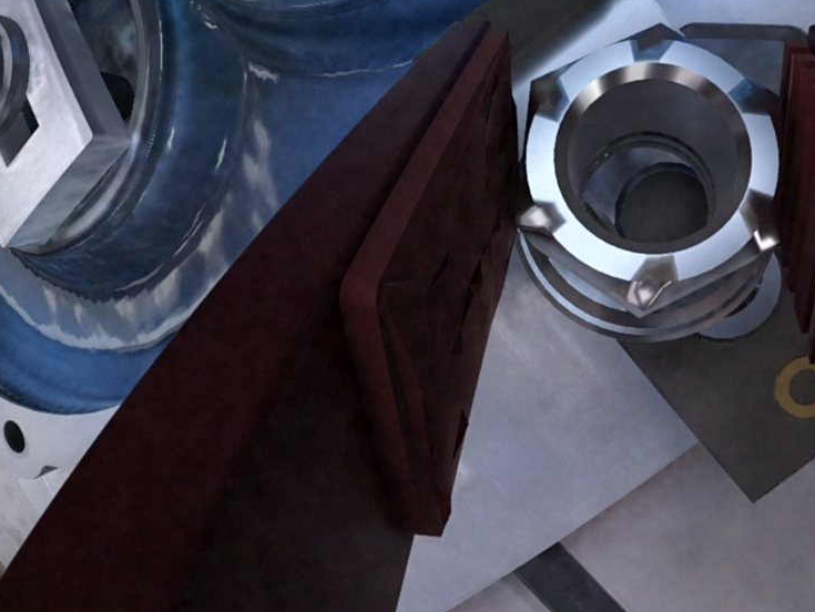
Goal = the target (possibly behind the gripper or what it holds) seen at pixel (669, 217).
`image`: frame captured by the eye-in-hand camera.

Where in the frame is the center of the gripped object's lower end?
x=645, y=208
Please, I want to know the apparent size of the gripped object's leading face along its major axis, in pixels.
263
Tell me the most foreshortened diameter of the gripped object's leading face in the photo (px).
257
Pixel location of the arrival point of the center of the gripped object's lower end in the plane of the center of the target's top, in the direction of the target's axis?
x=645, y=207
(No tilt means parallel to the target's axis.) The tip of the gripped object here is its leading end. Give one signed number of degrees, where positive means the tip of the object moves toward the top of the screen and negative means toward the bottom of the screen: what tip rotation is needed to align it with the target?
12
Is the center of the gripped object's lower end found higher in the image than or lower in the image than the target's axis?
higher
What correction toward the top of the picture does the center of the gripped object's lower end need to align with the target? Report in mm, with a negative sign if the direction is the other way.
-1
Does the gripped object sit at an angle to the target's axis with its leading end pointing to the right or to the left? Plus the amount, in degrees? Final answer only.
2° left
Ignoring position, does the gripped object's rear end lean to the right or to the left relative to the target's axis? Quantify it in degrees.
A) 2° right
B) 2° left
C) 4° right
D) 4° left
A
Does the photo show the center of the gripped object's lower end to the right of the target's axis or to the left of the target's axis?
left
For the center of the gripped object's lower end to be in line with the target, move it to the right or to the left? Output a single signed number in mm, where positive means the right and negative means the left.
3
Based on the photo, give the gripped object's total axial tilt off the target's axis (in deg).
12
